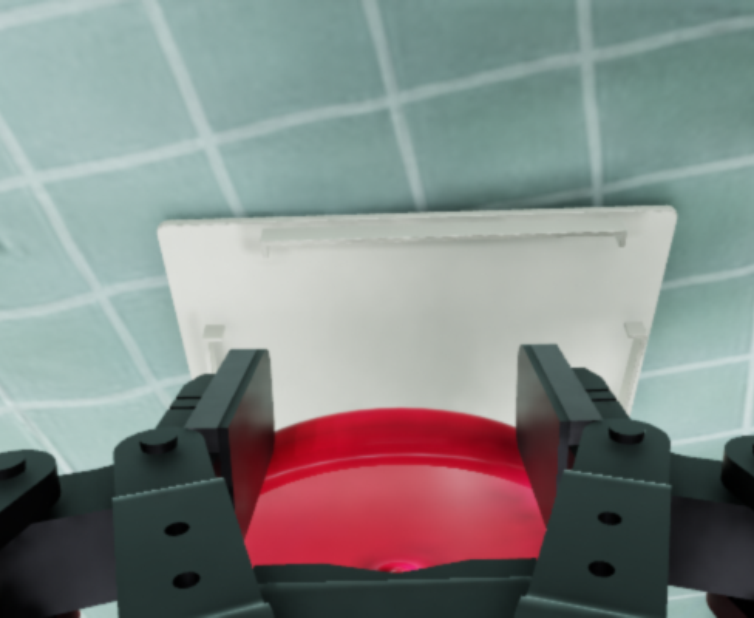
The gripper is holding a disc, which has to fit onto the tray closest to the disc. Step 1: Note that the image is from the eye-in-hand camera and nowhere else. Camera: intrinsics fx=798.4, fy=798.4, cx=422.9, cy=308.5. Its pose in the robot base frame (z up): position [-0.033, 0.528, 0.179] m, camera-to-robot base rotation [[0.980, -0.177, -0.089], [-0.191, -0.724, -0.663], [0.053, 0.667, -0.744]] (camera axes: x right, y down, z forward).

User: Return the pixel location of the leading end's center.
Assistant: [397, 531]
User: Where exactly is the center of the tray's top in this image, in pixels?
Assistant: [418, 350]
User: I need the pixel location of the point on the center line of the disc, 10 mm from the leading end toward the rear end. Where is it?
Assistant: [397, 569]
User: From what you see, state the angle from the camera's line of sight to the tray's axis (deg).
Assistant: 45
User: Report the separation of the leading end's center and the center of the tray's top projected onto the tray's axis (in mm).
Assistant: 67.2
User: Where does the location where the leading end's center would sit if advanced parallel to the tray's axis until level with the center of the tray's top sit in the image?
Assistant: [390, 338]
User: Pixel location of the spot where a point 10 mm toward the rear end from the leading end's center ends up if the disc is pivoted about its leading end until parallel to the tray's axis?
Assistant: [398, 568]
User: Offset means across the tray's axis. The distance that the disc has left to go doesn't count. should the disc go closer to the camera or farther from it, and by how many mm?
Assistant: farther from the camera, 5.7 mm
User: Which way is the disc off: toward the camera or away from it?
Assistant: Toward the camera, 5.7 mm.
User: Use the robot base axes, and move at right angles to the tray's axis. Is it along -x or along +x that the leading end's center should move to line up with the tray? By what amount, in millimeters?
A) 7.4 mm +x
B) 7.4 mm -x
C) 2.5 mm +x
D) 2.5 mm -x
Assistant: A
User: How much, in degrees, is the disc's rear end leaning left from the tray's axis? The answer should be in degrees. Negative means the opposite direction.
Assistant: +1
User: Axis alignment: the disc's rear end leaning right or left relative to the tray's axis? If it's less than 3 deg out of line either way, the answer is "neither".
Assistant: neither
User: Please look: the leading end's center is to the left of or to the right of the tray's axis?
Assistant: Left
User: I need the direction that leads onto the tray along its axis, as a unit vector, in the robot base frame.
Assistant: [0.00, 0.00, -1.00]
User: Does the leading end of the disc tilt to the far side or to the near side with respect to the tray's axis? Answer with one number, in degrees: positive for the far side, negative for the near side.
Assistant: -1
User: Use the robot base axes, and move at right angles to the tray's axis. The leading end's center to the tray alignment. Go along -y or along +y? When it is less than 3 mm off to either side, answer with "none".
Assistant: -y
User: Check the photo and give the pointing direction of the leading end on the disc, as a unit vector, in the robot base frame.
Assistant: [0.02, 0.02, -1.00]
